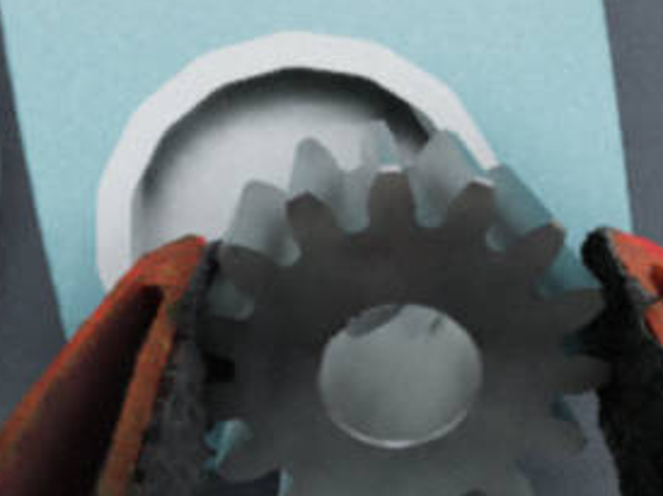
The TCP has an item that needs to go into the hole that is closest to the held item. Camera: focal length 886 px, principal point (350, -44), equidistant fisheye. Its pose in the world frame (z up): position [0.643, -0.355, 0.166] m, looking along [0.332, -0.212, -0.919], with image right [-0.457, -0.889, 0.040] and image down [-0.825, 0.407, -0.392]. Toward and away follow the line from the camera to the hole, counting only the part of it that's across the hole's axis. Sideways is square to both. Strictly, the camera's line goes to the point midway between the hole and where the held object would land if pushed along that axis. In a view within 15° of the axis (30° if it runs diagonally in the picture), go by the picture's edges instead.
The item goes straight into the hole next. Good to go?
Not yet. Tilt the item's back end 6° to the right, pivoting on its leading end. Move the item 0.0072 m to the left and 0.0072 m toward the viewer. Then push it straight in.
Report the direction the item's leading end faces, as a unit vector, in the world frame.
[0.33, -0.19, -0.93]
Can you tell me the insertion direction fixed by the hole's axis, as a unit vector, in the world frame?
[0.35, -0.08, -0.93]
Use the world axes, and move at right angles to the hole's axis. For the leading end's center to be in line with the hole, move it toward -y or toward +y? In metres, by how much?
0.0066 m +y
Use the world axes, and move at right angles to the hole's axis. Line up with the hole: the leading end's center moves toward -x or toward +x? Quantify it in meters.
0.0074 m +x
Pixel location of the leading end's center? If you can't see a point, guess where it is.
(385, 288)
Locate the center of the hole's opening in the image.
(303, 239)
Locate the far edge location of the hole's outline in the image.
(363, 384)
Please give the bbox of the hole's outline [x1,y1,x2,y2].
[130, 67, 474, 395]
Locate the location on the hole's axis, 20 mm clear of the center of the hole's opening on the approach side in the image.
(317, 289)
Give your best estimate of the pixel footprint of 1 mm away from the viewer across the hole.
7.3
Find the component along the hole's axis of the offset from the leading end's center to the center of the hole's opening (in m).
0.0083
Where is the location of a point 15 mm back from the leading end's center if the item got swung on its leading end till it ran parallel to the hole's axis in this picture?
(407, 332)
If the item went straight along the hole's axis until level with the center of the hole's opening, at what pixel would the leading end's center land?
(374, 268)
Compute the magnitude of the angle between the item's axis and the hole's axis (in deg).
6
